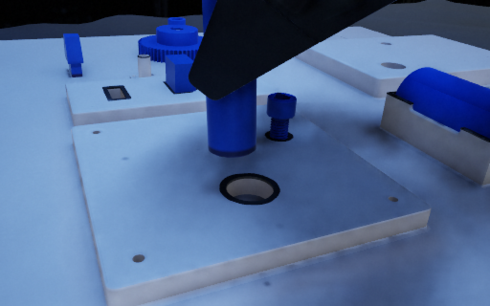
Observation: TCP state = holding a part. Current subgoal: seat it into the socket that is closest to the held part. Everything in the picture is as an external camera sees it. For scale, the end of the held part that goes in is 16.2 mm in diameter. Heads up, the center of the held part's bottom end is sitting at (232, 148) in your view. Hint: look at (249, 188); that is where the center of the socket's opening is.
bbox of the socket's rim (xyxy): [226, 176, 273, 201]
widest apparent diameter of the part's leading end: 48 px
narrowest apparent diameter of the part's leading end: 18 px
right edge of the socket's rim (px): (273, 189)
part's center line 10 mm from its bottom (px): (231, 120)
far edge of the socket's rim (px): (250, 176)
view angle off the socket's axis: 58.8 degrees
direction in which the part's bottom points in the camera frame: [0.01, 0.93, 0.38]
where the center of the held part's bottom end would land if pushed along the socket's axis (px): (230, 193)
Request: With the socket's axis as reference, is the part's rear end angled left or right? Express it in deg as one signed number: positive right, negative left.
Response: -3.4
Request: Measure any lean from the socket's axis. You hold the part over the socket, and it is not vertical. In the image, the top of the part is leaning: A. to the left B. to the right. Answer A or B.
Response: A
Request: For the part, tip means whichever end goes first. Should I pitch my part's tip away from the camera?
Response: Yes.
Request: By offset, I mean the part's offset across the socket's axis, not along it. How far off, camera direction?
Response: 4 mm too close to the camera.
